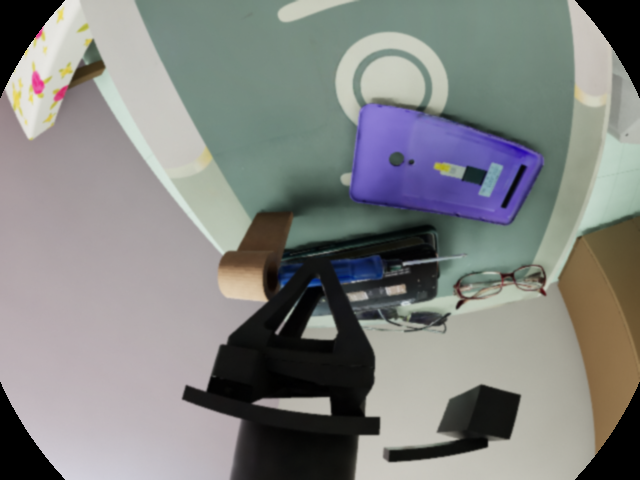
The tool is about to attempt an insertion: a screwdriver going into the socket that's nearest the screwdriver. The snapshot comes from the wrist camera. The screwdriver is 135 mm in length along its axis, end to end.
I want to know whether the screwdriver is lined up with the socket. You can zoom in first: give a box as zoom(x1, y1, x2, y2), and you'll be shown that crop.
zoom(220, 210, 350, 340)
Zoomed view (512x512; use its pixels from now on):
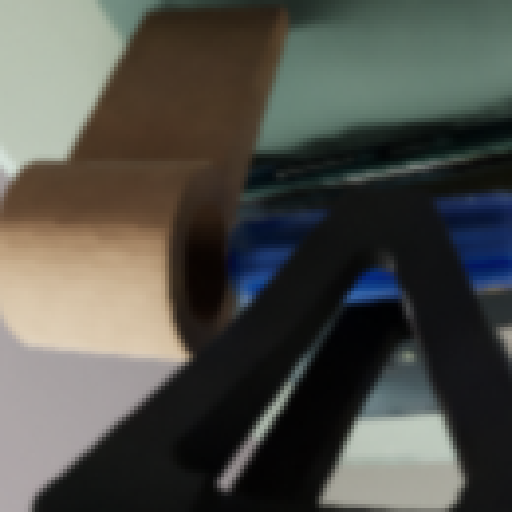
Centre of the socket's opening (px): (208, 263)
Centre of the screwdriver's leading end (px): (232, 263)
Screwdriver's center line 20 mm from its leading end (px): (346, 254)
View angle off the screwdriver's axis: 75.2°
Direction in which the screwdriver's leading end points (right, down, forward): [-0.99, 0.11, 0.07]
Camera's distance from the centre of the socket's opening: 16.2 cm
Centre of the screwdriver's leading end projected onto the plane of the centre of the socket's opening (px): (218, 263)
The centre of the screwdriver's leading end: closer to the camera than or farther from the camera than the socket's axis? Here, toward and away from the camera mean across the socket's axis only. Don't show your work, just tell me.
Farther
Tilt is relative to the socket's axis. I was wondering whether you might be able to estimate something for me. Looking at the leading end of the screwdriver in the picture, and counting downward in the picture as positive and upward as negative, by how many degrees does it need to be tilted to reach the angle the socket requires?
-7.1°
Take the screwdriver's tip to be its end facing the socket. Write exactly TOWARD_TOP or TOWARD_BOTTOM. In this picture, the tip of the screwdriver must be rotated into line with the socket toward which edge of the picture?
TOWARD_TOP
